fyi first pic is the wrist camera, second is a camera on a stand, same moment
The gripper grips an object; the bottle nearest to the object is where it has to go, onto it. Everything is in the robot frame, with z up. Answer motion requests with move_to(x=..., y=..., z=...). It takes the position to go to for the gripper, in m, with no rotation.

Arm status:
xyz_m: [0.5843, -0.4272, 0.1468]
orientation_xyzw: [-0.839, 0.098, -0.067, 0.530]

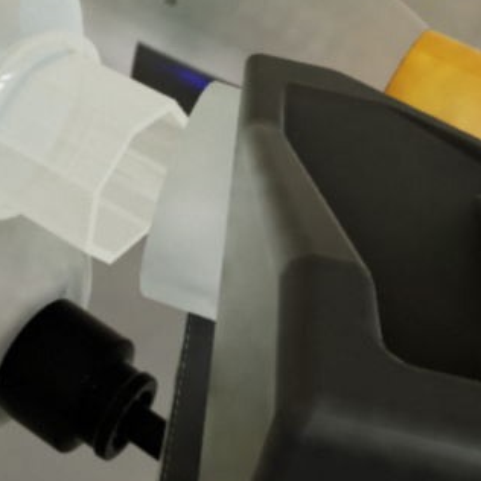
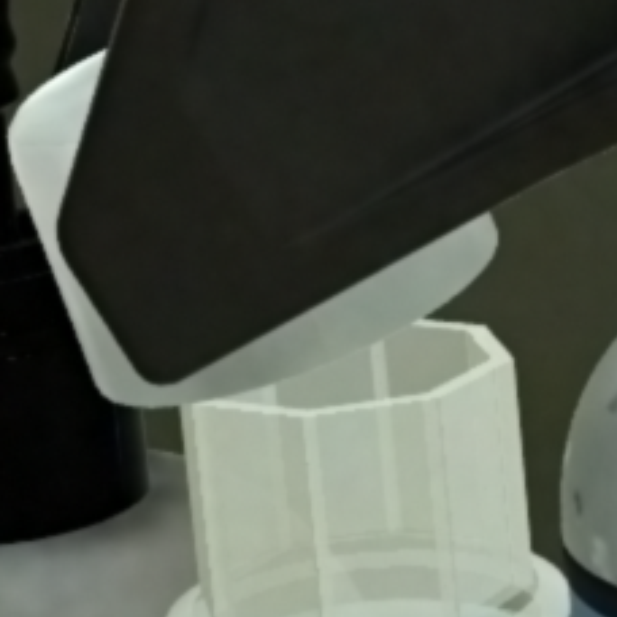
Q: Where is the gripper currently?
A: [0.5843, -0.4272, 0.1468]
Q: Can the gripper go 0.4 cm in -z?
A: move_to(x=0.5843, y=-0.4272, z=0.1428)
